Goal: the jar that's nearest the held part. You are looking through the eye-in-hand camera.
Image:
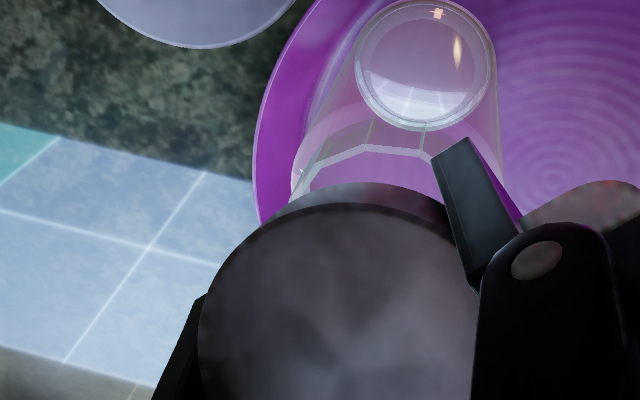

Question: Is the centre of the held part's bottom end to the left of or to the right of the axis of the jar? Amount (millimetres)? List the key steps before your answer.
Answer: Leading end at (367, 320), jar at (384, 235)
Gap along the axis ≈ 22.8 mm
Pushed straight on, it lands at (385, 235)
Its miss has a component of 0.9 px to the right
Scale that way ≈ 5.56 px/mm
Offset = 0.9 / 5.56 = 0.2 mm
=> Right, 0.2 mm

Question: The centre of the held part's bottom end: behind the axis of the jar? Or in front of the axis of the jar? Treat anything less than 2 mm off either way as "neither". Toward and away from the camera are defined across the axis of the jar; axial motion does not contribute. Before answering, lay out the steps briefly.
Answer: Leading end at (367, 320), jar at (384, 235)
Gap along the axis ≈ 22.8 mm
Pushed straight on, it lands at (385, 235)
Its miss has a component of 0.6 px away from the viewer
Scale that way ≈ 4.52 px/mm
Offset = 0.6 / 4.52 = 0.1 mm
=> neither

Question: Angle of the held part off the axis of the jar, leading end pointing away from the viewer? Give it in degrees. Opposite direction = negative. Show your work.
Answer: If it were straight, the held part would be seen about 43° from end-on
It's seen about 24° from end-on
Its tail end leans 43 - 24 = 19° toward the viewer, so its leading end points away from the viewer
=> +19

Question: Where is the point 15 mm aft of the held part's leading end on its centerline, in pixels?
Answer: (352, 366)

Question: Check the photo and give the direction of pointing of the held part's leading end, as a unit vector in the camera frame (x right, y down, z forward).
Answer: [0.20, -0.21, 0.96]

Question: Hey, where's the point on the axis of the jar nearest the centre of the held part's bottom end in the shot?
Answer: (366, 320)
